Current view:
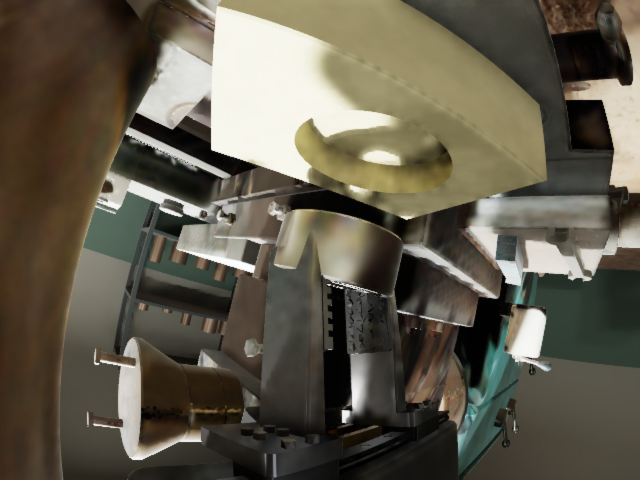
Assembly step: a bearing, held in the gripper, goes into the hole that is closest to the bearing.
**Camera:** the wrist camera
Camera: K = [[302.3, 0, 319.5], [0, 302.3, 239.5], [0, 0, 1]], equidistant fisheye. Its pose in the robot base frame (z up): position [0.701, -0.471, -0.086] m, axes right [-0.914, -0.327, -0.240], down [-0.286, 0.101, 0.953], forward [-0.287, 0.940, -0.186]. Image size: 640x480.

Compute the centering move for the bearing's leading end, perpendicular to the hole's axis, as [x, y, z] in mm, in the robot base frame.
[6.6, -28.1, 0.0]

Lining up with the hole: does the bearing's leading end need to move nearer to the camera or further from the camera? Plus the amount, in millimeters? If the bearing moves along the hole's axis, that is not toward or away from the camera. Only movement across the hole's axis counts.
28.5 mm nearer

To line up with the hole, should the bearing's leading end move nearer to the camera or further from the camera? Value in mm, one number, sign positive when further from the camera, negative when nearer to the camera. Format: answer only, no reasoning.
-28.5

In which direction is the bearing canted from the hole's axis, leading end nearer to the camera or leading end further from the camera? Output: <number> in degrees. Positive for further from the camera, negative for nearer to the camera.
-1

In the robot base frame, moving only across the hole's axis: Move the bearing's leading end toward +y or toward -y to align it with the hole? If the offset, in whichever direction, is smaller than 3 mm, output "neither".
-y

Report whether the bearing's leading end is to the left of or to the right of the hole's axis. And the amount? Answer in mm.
4.4 mm left

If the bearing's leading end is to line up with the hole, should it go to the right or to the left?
Right

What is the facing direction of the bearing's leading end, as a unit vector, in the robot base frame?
[-0.01, -0.01, -1.00]

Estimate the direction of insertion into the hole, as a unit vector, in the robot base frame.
[0.00, 0.00, -1.00]

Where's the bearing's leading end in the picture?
x=343, y=231

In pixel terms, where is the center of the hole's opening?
x=372, y=160

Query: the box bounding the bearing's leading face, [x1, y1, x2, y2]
[285, 208, 404, 248]

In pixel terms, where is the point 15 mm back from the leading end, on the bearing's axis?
x=334, y=266

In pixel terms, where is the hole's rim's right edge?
x=447, y=179

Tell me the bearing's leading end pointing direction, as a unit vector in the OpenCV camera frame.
[0.25, -0.95, 0.18]

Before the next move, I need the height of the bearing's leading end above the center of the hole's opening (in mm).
19.4

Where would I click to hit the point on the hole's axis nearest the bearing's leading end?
x=360, y=213

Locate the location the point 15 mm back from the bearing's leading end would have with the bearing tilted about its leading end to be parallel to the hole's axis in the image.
x=335, y=266

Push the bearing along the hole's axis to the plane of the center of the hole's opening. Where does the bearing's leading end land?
x=353, y=187

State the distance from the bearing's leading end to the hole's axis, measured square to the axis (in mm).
28.9
